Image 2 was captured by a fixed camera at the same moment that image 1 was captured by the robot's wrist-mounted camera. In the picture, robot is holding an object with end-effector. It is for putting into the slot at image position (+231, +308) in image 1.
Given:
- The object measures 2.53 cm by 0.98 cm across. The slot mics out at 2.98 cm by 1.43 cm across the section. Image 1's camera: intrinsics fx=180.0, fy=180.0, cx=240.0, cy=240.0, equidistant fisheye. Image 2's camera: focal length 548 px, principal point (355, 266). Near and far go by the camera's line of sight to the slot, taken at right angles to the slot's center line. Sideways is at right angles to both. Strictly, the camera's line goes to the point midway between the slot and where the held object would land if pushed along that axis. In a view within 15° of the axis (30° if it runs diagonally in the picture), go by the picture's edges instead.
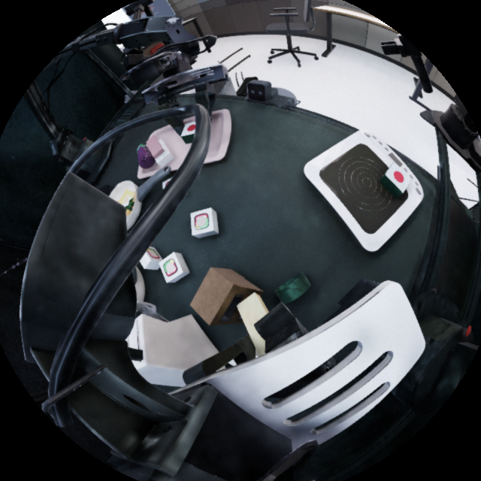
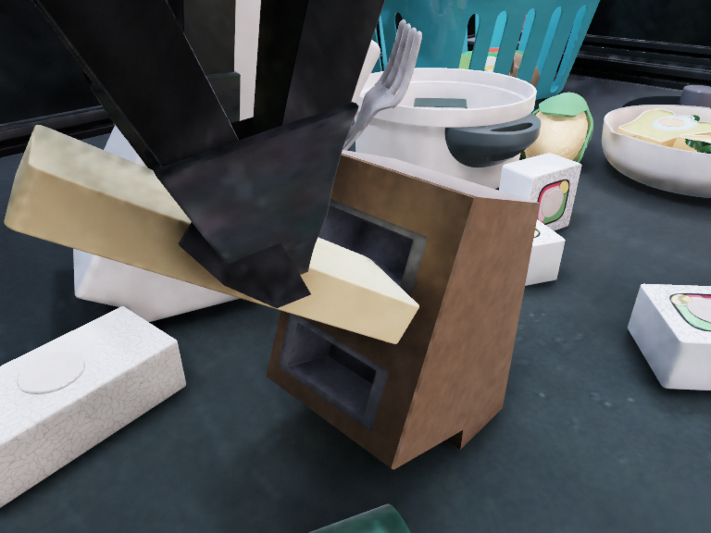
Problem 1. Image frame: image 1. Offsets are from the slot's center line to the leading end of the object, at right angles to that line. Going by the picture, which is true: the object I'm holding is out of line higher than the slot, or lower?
higher
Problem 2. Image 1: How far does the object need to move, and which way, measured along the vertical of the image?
17.7 mm toward the bottom
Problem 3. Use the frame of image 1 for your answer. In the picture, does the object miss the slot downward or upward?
It misses upward in the picture.
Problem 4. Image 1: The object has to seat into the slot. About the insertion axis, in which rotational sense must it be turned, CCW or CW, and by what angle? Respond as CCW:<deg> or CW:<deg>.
CCW:8
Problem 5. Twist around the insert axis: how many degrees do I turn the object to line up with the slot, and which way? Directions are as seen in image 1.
8°, counterclockwise
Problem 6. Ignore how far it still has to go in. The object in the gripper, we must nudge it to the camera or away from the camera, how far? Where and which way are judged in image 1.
To the camera, 1.6 mm.
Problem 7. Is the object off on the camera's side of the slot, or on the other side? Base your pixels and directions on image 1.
the other side
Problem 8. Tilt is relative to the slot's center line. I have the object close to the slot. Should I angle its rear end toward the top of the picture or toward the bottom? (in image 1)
Top
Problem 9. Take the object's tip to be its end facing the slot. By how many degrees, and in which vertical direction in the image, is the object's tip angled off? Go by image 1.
23° up
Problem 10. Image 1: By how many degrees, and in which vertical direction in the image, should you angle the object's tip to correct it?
23° down
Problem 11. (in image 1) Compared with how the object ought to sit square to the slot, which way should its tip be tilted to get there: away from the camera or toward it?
Toward it
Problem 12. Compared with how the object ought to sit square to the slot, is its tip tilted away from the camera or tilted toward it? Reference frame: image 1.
Away from the camera
